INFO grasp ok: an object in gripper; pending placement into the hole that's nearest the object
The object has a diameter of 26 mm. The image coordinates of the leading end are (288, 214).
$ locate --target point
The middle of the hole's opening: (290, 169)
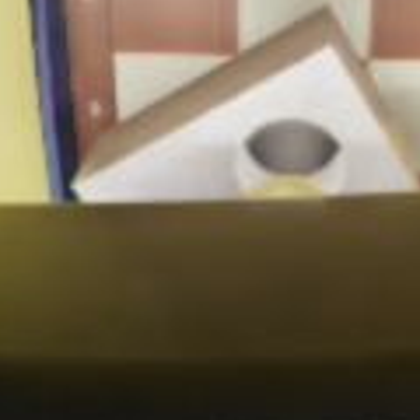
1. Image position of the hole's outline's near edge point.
(293, 118)
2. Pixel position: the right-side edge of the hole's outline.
(346, 171)
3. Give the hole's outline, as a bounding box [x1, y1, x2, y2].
[235, 118, 346, 216]
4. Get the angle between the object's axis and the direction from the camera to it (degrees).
43°
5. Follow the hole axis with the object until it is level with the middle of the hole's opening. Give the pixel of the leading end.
(289, 190)
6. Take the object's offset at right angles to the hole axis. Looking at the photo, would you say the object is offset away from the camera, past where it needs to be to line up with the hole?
Yes
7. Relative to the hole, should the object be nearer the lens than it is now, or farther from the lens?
Nearer
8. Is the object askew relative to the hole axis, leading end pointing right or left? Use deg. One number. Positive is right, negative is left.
-1
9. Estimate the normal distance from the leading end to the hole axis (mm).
6.0 mm
